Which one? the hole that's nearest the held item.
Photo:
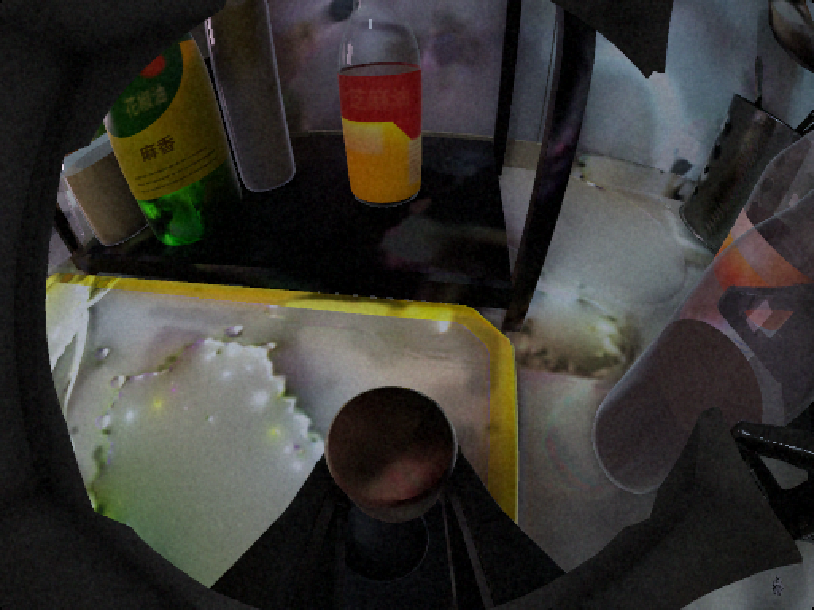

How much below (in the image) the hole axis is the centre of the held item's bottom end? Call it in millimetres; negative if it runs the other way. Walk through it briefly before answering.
Leading end at (394, 475), hole at (379, 537)
Gap along the axis ≈ 7.4 mm
Pushed straight in, it lands at (395, 480)
Its miss has a component of 57.4 px toward the top of the picture
Scale that way ≈ 2.63 px/mm
Offset = 57.4 / 2.63 = 21.8 mm
Final answer: -21.8
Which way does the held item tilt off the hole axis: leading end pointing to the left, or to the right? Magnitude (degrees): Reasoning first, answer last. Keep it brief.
Leading end at (394, 475)
30 mm back along its center line: (391, 451)
If it were straight, that would be at (389, 451)
The difference has a component of 1.5 px to the right
At about 3.69 px/mm, that's 1.5 / 3.69 = 0.4 mm
Its rear end leans asin(0.4 / 30) = 1° that way, so its leading end points to the left
Final answer: 1° left
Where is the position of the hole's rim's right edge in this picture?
(429, 537)
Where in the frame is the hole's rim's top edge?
(380, 491)
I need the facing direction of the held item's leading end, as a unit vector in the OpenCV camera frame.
[0.00, 0.66, 0.75]
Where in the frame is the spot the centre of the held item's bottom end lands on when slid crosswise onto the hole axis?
(377, 536)
